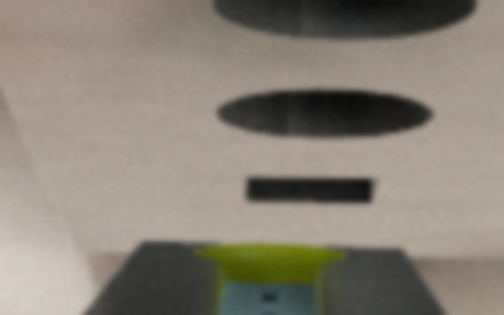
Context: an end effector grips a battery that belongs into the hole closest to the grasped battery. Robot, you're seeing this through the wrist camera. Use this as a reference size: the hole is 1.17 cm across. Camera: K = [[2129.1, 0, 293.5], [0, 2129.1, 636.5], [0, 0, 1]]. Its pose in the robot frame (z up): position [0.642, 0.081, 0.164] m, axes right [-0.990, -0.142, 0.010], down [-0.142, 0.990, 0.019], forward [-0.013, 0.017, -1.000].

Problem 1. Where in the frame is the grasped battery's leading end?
(268,257)
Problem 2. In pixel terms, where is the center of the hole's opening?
(324,115)
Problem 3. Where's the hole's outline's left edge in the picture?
(215,114)
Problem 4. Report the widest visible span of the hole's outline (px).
217 px
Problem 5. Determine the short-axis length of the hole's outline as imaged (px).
49 px
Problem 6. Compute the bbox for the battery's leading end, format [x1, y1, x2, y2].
[171, 239, 366, 273]
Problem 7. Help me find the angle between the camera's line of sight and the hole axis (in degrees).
77.3°
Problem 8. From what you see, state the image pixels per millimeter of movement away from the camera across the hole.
4.2
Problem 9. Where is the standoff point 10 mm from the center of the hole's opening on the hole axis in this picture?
(322,300)
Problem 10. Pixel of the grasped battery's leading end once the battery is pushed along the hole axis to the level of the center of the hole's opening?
(270,99)
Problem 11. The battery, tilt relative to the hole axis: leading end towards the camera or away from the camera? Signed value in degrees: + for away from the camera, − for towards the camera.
1.0
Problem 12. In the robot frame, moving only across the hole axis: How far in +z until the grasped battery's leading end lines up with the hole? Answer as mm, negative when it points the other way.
-3.5
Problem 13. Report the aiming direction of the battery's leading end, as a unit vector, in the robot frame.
[0.13, -0.99, -0.02]
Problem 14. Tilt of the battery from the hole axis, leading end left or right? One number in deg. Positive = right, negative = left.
0.2
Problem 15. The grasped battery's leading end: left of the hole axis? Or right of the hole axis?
Left
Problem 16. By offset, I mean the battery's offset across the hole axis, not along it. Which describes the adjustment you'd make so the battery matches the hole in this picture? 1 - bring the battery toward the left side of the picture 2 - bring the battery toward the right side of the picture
2
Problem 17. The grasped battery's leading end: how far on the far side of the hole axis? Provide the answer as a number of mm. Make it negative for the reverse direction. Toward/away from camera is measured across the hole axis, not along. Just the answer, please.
-3.6
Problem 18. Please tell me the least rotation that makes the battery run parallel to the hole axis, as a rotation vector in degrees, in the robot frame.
[-1, 0, 0]
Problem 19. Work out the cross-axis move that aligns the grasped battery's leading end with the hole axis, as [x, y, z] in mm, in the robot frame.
[-2.9, -0.4, -3.5]
